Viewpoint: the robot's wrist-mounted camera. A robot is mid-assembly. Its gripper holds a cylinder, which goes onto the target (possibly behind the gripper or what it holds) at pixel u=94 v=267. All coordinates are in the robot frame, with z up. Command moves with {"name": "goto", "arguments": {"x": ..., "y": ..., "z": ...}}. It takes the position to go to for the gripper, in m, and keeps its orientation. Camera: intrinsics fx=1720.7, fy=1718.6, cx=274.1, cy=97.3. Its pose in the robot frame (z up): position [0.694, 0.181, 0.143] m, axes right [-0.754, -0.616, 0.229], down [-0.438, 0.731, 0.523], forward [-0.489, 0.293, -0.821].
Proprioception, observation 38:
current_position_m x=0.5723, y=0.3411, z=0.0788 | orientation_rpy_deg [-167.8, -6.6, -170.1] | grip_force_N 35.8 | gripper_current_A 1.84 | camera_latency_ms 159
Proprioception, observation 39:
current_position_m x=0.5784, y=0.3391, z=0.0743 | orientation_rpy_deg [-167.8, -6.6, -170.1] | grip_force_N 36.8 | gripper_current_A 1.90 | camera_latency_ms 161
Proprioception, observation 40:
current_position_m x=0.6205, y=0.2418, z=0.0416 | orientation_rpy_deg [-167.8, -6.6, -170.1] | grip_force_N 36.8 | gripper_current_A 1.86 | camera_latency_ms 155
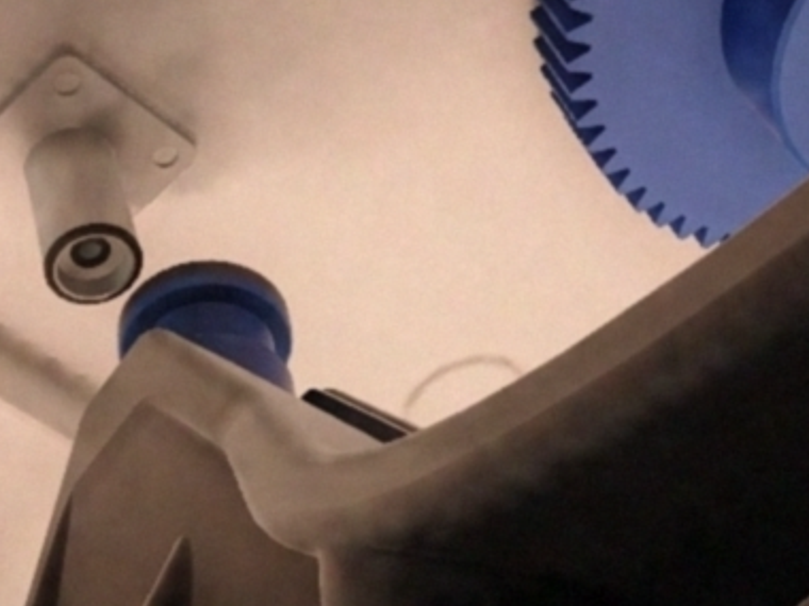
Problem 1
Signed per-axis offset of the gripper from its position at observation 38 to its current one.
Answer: x=0.0482, y=-0.0993, z=-0.0372
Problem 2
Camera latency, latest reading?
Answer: 155 ms
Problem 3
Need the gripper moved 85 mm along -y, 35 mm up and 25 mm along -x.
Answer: {"name": "goto", "arguments": {"x": 0.5955, "y": 0.1568, "z": 0.0766}}
